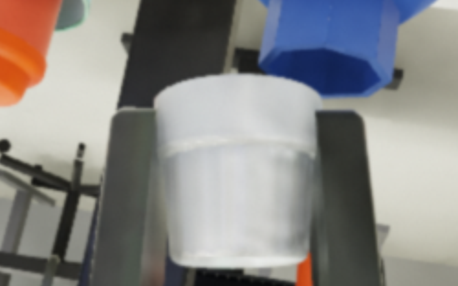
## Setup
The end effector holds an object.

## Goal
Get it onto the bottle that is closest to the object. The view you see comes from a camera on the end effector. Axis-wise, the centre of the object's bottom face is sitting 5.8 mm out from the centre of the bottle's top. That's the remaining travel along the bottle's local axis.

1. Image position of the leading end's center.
(238, 102)

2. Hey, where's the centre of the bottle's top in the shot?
(324, 74)

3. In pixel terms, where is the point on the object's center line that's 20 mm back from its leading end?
(238, 237)

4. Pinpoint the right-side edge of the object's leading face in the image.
(321, 102)

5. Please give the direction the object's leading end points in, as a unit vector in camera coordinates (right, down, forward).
[-0.01, -0.96, 0.26]

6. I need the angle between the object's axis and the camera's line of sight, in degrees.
71°

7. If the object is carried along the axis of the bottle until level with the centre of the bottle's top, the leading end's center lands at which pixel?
(244, 66)

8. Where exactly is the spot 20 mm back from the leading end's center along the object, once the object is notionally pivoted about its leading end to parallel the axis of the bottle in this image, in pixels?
(214, 235)

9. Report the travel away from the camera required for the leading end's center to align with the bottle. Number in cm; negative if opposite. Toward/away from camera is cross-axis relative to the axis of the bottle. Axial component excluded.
-0.2

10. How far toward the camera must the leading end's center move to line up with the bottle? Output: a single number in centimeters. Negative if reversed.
+0.2

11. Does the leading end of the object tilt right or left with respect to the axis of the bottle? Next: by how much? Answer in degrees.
Left, 10°

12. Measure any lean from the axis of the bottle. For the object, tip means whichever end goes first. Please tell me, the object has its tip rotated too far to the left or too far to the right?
Too far to the left.

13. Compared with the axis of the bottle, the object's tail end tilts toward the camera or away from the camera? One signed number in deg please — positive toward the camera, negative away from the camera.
-1
